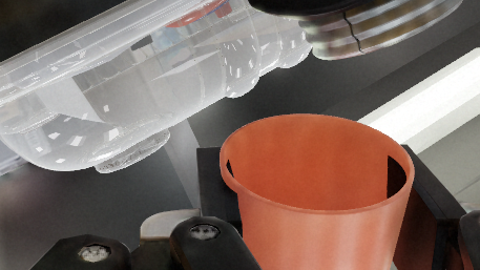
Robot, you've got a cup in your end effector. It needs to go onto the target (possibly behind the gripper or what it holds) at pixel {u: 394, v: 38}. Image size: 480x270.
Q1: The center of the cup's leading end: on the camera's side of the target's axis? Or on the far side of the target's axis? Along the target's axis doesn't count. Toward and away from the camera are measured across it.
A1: Far side
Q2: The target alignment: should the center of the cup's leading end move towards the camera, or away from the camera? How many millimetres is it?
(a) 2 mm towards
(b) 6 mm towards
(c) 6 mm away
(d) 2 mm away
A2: a
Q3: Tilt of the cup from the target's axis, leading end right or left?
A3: Right
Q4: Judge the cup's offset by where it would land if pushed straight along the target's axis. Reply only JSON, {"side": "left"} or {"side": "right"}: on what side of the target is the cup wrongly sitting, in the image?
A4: {"side": "left"}
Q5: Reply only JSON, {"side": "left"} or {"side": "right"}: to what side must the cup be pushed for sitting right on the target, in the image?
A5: {"side": "right"}
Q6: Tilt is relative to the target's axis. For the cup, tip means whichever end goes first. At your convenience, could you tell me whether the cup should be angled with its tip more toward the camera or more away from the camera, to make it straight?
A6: Away
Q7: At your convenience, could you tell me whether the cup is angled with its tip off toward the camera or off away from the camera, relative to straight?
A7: Toward
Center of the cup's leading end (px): (315, 155)
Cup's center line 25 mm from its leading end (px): (309, 252)
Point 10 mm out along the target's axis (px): (413, 84)
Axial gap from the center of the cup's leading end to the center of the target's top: 17 mm
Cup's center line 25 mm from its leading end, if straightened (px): (361, 257)
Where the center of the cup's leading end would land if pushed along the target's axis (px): (282, 83)
